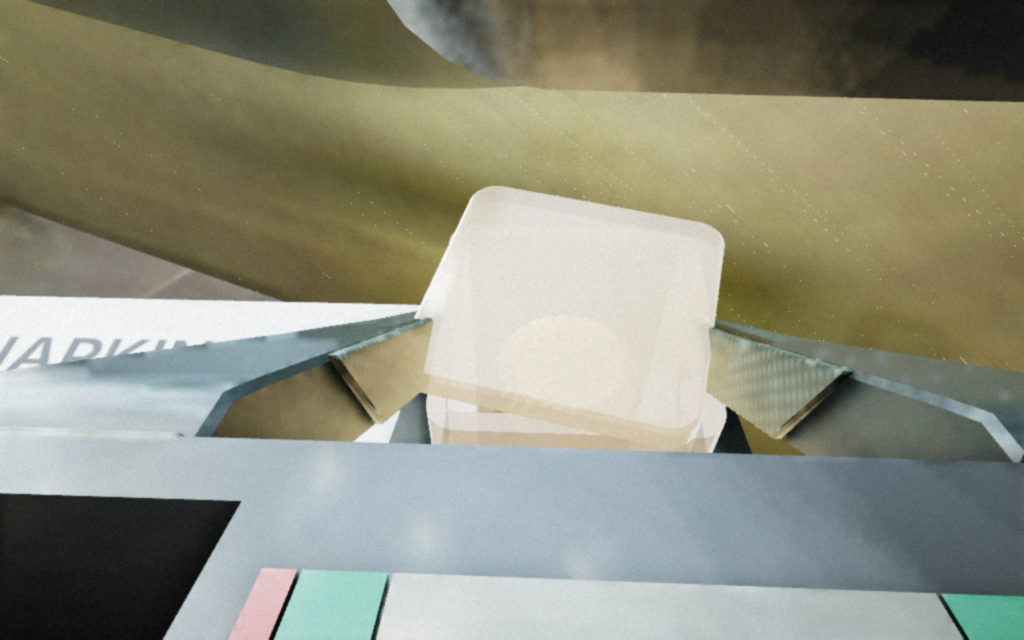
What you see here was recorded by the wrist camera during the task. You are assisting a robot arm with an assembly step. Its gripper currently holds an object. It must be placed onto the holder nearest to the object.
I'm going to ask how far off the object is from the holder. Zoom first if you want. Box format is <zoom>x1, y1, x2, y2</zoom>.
<zoom>280, 50, 850, 620</zoom>
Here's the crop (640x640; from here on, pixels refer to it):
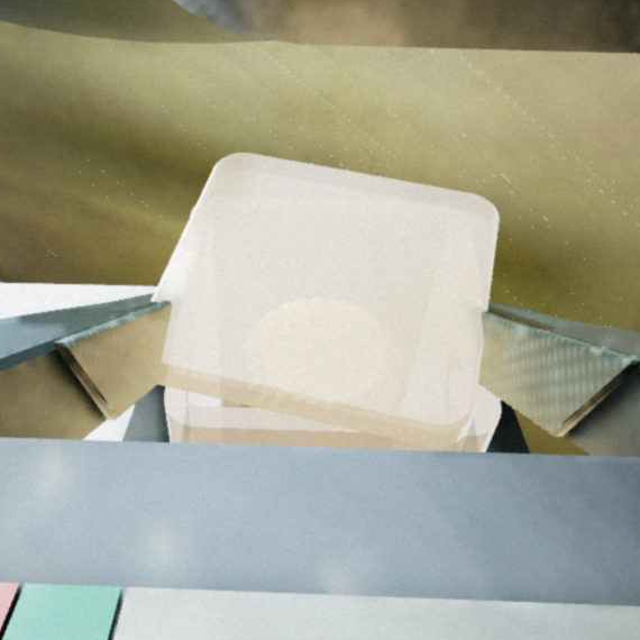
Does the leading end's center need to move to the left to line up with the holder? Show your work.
Leading end at [326, 290], holder at [330, 301]
Gap along the axis ≈ 1.8 mm
Pushed straight on, it lands at [325, 299]
Its miss has a component of 5.3 px to the left
Scale that way ≈ 7.74 px/mm
Offset = 5.3 / 7.74 = 0.7 mm
Final answer: No
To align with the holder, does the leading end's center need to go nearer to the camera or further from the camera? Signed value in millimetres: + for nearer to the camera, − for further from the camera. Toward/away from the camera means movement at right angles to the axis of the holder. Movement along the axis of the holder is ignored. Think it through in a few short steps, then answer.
Leading end at [326, 290], holder at [330, 301]
Gap along the axis ≈ 1.8 mm
Pushed straight on, it lands at [325, 299]
Its miss has a component of 1.5 px further from the camera
Scale that way ≈ 5.85 px/mm
Offset = 1.5 / 5.85 = 0.3 mm
Final answer: +0.3
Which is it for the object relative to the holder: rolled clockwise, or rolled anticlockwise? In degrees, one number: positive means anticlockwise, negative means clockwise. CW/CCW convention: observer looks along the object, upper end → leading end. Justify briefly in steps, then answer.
Across its leading end, its midline runs from [179, 259] to [483, 322]
Matched to the holder, that would run from [171, 284] to [482, 295]
So it's rolled about 13° clockwise
Final answer: -13
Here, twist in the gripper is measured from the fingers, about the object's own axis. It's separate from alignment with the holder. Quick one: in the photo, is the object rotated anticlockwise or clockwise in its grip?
It's rotated clockwise in its grip.
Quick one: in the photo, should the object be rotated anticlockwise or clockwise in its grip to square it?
It should be rotated anticlockwise in its grip.
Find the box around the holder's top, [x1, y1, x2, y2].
[158, 193, 509, 438]
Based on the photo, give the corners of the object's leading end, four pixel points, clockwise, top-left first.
[222, 165], [496, 216], [466, 457], [125, 377]
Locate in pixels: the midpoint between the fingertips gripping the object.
[316, 333]
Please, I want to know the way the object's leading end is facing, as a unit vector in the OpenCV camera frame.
[-0.01, 0.64, 0.77]
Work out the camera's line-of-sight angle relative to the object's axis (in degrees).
41
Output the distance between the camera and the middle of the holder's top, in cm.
10.6 cm
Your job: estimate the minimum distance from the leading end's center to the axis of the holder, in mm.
0.7
